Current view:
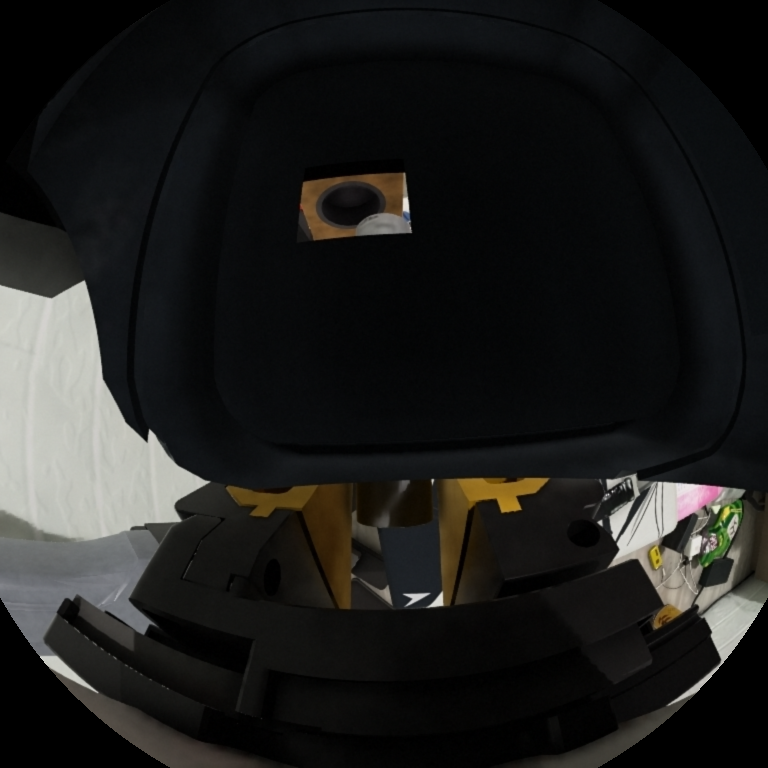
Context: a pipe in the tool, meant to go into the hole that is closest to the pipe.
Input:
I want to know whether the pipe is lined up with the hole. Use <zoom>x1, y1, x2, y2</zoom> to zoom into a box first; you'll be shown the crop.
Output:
<zoom>300, 140, 470, 310</zoom>
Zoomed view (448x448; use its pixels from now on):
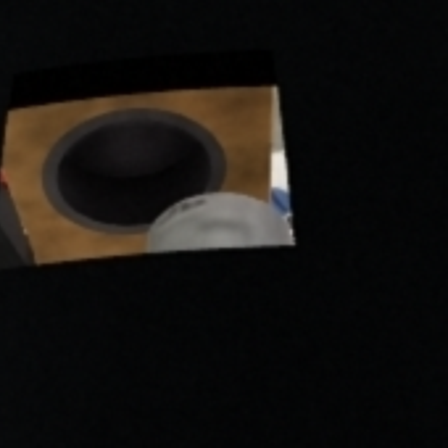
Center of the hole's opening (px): (134, 176)
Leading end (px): (219, 244)
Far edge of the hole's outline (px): (143, 224)
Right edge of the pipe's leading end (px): (292, 241)
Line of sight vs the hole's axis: 44.4 degrees
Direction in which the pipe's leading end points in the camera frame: [-0.03, -0.96, 0.28]
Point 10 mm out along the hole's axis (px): (137, 210)
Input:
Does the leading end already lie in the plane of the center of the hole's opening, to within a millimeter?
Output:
No
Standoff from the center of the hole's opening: 21.8 mm
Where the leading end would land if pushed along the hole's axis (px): (207, 164)
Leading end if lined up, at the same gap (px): (141, 256)
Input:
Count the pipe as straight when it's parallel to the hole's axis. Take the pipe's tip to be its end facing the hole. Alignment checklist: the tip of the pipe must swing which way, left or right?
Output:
left
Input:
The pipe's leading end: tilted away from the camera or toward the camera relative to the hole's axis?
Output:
Away
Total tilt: 6.6 degrees
